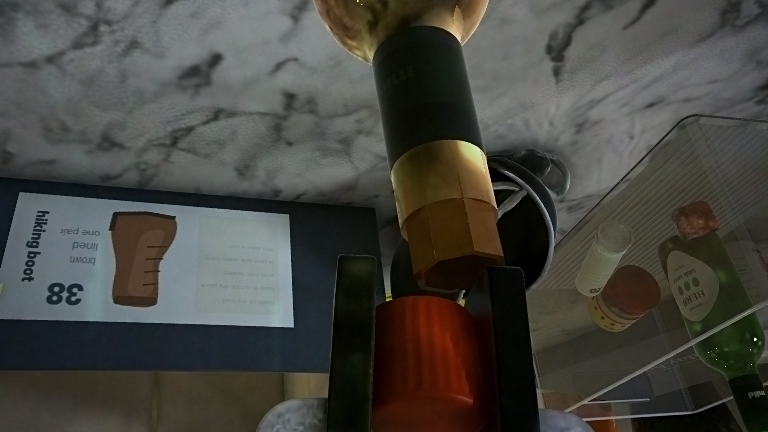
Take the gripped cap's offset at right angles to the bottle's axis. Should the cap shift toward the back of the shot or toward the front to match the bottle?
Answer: Toward the front

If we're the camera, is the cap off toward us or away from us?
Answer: away from us

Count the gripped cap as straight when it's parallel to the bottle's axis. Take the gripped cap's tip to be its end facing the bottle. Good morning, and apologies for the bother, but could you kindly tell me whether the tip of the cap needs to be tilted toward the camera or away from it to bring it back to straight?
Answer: Toward

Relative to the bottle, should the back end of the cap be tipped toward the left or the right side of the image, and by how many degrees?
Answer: Toward the right side, 4 degrees

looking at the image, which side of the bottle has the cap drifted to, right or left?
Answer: left
